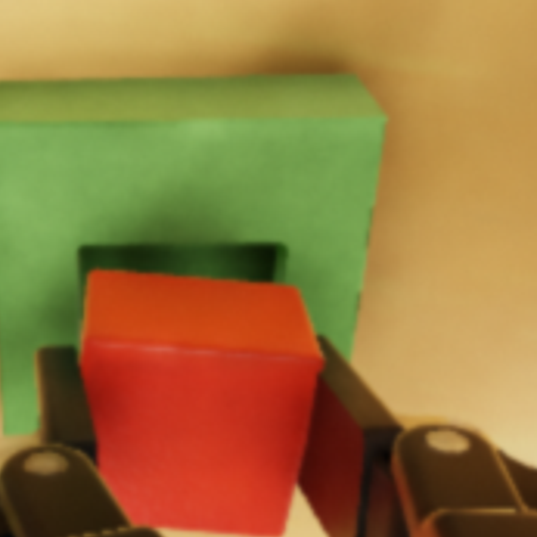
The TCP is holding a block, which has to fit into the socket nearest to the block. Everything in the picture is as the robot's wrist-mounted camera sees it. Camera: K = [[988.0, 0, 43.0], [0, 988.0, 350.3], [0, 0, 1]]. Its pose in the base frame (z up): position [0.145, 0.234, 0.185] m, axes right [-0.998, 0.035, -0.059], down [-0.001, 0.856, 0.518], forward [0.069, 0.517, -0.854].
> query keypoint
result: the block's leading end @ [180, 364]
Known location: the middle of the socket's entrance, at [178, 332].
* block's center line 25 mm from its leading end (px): [189, 445]
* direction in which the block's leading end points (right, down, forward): [0.07, -0.49, 0.87]
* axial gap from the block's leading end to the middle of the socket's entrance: 9 mm
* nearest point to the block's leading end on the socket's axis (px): [181, 357]
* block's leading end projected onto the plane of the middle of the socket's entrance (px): [177, 339]
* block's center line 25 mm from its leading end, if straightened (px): [190, 448]
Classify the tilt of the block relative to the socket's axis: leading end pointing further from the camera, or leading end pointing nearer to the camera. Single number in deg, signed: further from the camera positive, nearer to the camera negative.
+1.6
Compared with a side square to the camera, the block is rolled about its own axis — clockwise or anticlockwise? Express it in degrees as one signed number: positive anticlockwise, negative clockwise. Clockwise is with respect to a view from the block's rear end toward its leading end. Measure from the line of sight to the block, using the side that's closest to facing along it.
-12.5
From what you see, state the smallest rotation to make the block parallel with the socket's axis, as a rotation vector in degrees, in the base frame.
[-2, 0, 0]
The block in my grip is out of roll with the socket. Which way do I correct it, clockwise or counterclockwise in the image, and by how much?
Counterclockwise, by 5.4°.
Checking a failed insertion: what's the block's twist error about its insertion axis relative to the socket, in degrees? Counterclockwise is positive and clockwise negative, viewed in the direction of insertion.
-5.4°
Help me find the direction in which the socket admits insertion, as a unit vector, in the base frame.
[0.00, 0.00, -1.00]
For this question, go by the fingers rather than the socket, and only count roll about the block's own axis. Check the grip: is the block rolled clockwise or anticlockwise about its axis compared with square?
clockwise
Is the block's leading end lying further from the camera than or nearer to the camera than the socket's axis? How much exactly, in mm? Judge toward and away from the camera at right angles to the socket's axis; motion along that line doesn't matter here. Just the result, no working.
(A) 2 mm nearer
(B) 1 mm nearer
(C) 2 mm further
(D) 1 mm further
C
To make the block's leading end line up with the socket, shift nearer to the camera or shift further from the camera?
nearer
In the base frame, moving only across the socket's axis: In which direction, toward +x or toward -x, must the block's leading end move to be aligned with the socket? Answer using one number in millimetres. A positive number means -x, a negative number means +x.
0
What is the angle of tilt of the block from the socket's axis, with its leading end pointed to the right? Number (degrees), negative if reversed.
+0.2
